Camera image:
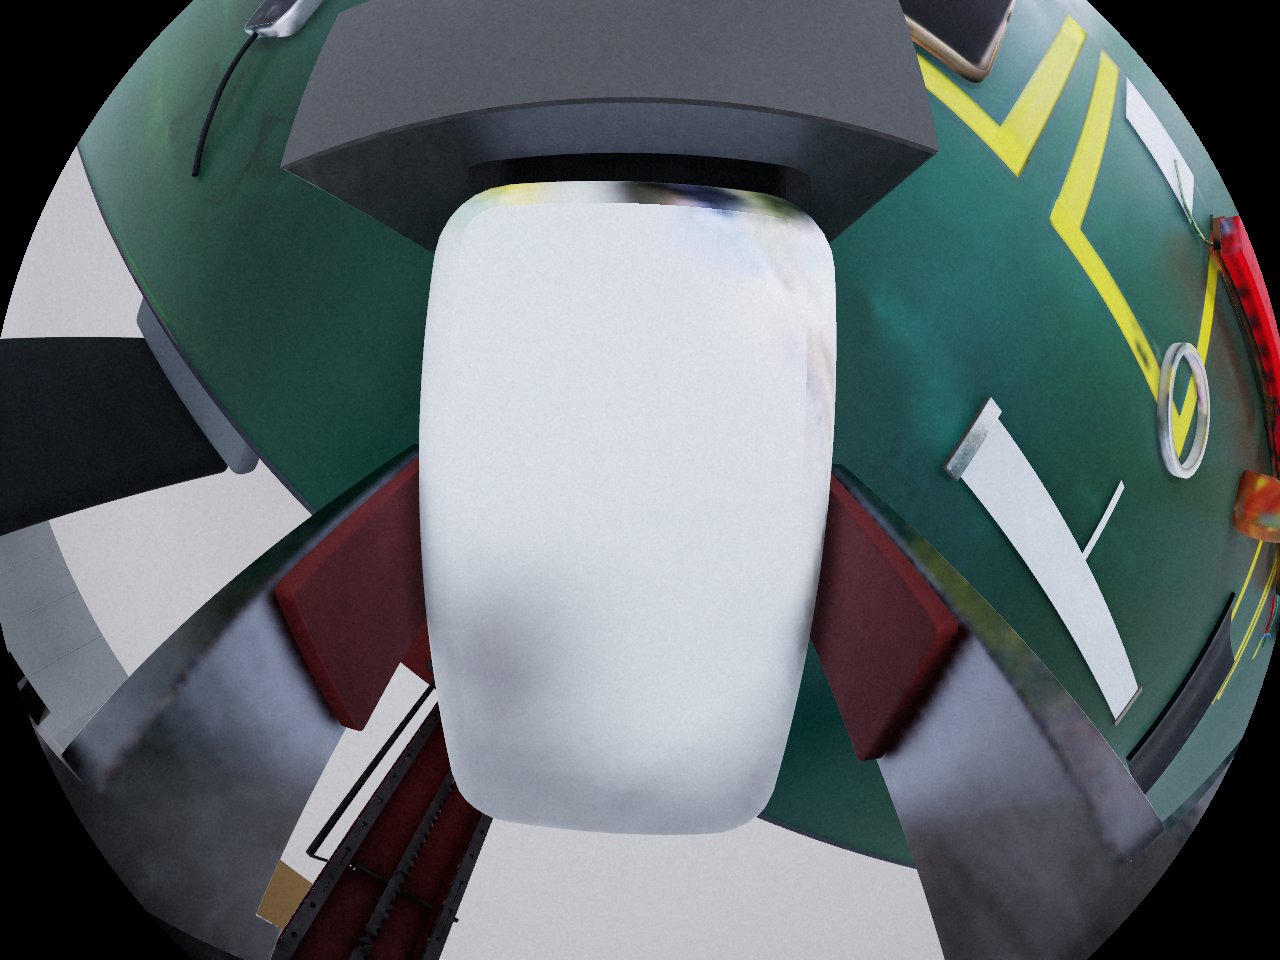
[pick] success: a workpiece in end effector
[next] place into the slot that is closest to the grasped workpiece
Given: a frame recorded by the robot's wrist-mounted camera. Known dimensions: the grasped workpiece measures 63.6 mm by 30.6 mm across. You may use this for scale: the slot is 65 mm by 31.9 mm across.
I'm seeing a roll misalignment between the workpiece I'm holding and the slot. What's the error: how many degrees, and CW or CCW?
2° CW

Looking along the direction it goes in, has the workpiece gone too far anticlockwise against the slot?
No

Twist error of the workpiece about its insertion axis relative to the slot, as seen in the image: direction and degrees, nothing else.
clockwise 2°

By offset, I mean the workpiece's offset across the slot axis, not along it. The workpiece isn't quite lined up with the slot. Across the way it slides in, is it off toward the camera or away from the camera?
toward

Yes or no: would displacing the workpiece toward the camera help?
No

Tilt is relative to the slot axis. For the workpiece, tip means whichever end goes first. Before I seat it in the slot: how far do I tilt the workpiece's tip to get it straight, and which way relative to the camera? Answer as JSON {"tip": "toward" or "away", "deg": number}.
{"tip": "toward", "deg": 4}
